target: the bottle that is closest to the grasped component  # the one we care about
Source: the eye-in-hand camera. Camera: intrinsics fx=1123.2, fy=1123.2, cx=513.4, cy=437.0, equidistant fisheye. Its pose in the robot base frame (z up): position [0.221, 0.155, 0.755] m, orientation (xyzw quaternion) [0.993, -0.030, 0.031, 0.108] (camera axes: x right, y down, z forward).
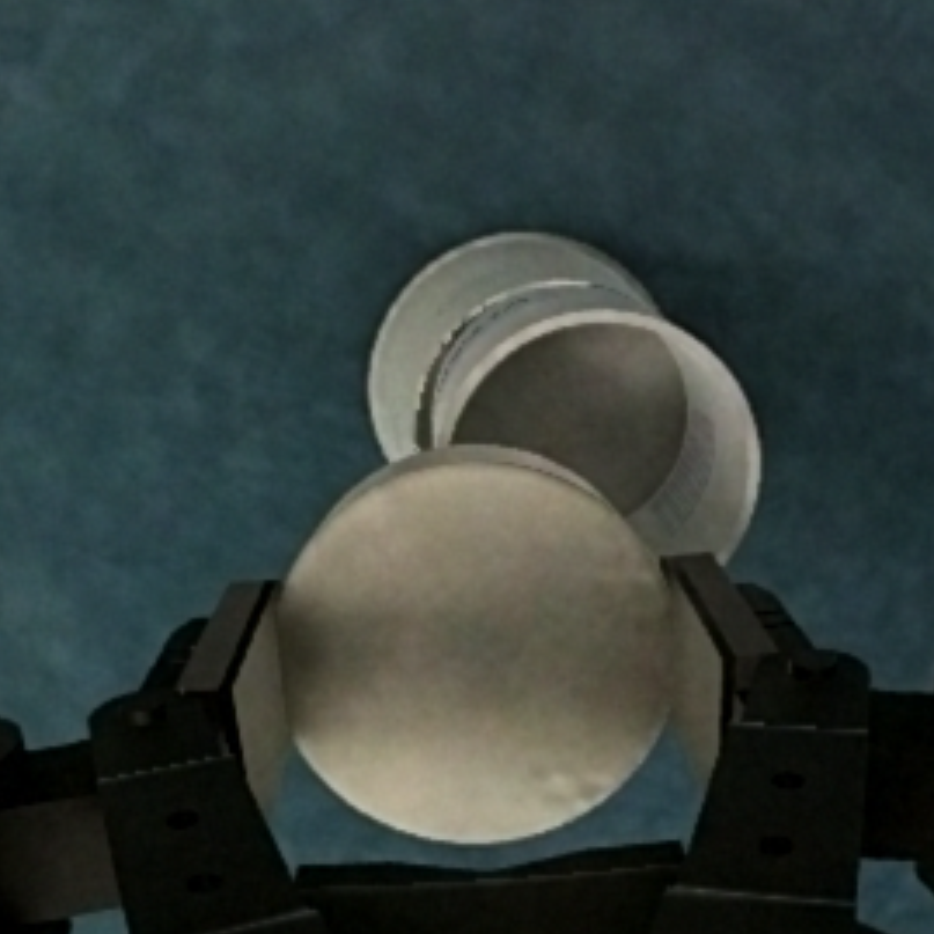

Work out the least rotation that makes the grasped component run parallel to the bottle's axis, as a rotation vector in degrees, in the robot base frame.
[4, 1, 0]

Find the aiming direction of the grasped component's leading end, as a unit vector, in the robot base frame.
[0.01, -0.06, -1.00]

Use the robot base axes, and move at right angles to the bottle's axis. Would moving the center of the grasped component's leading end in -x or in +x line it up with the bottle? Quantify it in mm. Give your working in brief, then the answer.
Move right ≈ 23.7 mm, along [0.98, 0.21, 0.00]
Move away from the camera ≈ -15.4 mm, along [0.21, -0.98, 0.00]
x: 23.7 × 0.98 + -15.4 × 0.21 = 20.0 mm
Answer: 20.0 mm +x

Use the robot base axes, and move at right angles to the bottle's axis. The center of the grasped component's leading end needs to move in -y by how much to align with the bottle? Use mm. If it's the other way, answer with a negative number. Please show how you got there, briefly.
Move right ≈ 23.7 mm, along [0.98, 0.21, 0.00]
Move away from the camera ≈ -15.4 mm, along [0.21, -0.98, 0.00]
y: 23.7 × 0.21 + -15.4 × -0.98 = 20.1 mm
Answer: -20.1

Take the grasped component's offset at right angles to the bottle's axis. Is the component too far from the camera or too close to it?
Too far from the camera, by 15.4 mm.

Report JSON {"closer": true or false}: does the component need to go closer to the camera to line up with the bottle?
{"closer": true}

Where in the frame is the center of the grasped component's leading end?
(473, 621)

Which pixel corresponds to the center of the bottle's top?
(600, 475)

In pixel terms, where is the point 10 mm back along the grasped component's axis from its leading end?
(475, 643)

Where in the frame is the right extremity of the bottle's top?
(757, 430)

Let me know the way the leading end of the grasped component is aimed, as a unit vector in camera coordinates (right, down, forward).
[-0.05, -0.15, 0.99]

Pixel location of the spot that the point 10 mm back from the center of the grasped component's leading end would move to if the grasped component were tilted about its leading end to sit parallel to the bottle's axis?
(476, 647)

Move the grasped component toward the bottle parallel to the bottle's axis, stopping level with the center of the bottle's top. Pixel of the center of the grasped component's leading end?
(472, 614)
